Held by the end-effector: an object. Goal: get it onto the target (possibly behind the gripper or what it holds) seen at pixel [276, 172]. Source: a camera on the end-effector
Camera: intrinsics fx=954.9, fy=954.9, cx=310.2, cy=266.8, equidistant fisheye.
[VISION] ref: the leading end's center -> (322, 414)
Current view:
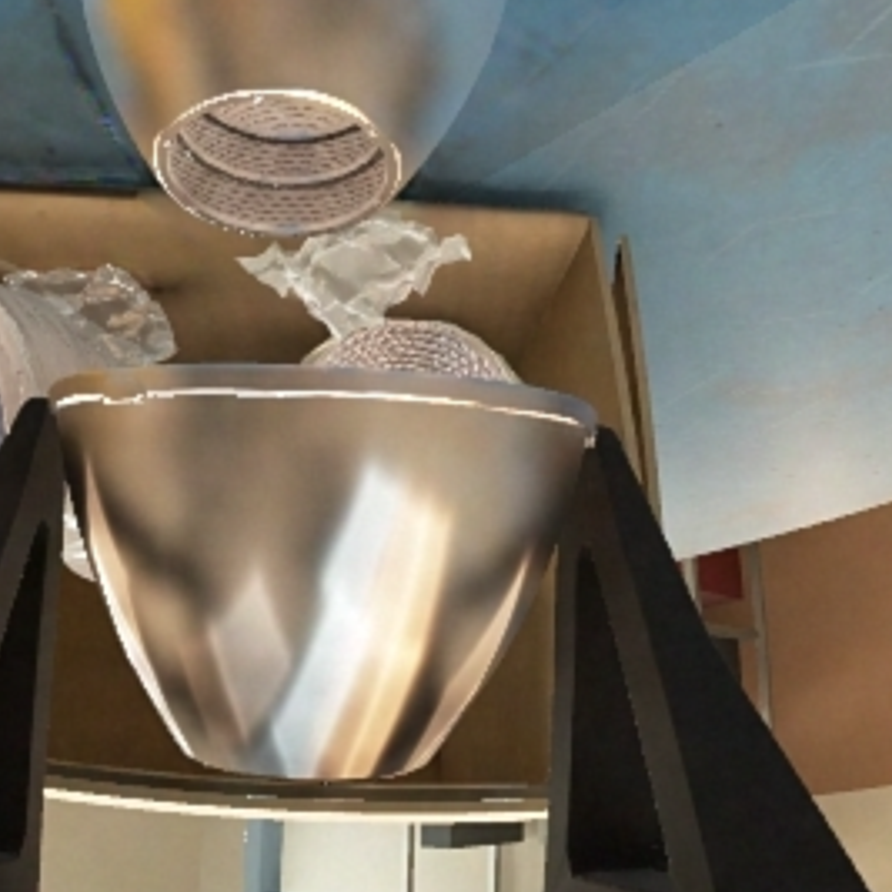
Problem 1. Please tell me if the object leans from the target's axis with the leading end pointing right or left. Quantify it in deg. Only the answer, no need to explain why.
0°

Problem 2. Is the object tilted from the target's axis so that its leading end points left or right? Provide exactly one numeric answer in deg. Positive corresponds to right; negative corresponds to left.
0

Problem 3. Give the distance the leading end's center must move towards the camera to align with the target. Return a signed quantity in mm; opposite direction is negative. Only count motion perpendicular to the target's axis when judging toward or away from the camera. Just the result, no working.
+17.7

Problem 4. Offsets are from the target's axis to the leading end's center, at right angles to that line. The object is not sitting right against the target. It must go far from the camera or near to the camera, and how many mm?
Near to the camera, by 17.7 mm.

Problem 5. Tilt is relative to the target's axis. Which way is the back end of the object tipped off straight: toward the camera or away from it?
The back end is tipped away from the camera.

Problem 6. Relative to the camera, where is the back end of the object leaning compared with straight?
Away from the camera

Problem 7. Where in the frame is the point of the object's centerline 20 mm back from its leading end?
(315, 566)

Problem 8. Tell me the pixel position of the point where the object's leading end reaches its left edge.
(56, 397)

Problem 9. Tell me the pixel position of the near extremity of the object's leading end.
(336, 365)

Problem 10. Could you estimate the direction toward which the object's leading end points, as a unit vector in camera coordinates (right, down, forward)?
[0.05, -0.96, 0.28]

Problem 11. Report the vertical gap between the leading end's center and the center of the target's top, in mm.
25.7

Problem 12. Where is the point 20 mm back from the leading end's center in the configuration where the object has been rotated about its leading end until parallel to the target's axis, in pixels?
(315, 562)

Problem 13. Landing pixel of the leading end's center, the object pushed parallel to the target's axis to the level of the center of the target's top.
(328, 248)
